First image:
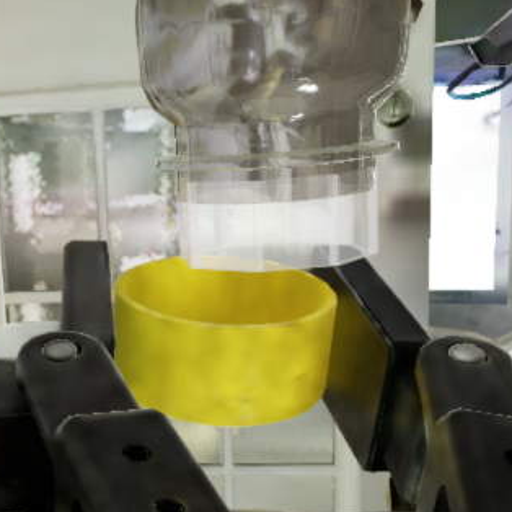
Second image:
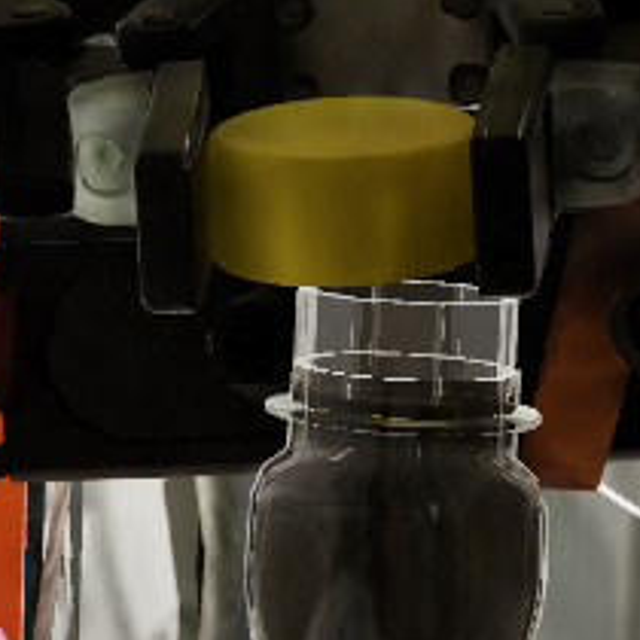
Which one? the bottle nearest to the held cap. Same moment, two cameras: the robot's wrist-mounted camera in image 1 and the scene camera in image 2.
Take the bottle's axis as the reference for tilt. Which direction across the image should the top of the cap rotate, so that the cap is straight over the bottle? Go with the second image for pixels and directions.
Right

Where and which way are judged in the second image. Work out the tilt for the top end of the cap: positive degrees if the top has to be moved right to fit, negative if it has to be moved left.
+5°

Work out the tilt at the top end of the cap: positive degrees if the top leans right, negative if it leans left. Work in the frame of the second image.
-5°

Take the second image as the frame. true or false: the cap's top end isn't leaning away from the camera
true

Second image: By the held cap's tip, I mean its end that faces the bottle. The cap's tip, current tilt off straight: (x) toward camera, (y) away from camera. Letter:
y

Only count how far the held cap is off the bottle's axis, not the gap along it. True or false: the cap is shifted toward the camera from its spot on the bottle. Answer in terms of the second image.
True

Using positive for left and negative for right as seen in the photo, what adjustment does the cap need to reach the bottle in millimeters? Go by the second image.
-7.7 mm
